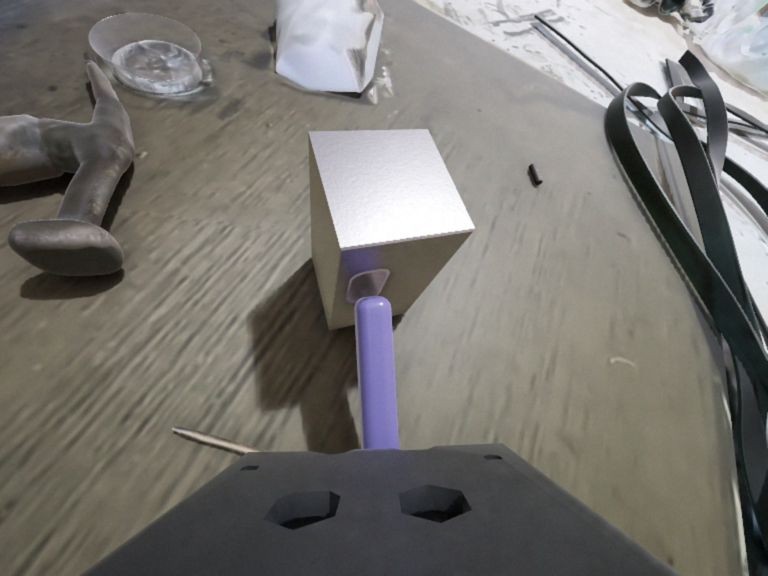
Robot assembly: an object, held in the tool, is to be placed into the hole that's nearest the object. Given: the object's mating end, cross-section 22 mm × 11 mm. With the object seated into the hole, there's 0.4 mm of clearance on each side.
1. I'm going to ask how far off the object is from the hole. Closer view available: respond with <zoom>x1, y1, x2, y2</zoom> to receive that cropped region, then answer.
<zoom>260, 210, 540, 490</zoom>
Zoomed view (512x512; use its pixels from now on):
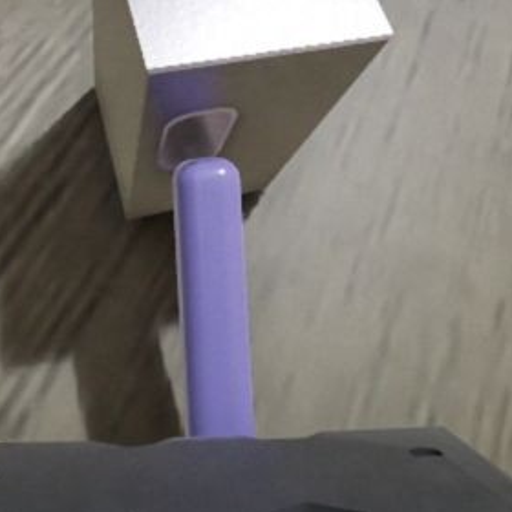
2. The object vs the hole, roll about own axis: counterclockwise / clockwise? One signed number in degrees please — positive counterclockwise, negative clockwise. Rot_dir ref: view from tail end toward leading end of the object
7
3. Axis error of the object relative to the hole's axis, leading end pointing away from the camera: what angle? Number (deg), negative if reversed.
-19
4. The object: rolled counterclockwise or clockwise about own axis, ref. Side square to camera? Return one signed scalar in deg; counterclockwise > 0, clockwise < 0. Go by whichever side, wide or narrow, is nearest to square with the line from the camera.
-6
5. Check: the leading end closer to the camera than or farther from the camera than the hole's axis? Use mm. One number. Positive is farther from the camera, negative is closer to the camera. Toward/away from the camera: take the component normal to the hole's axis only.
-0.5
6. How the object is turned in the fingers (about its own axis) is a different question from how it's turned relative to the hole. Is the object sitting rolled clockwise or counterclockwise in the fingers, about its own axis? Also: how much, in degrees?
7° clockwise
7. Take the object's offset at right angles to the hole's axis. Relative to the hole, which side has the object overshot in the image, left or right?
Right
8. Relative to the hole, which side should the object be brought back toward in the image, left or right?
Left
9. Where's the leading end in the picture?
[202, 158]
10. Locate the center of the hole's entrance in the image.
[193, 141]
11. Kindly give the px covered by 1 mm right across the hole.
5.3
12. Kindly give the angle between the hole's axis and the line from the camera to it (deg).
69
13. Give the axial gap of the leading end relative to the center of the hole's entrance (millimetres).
3.9
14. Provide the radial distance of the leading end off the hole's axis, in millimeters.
0.9
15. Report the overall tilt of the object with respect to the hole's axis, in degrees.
23
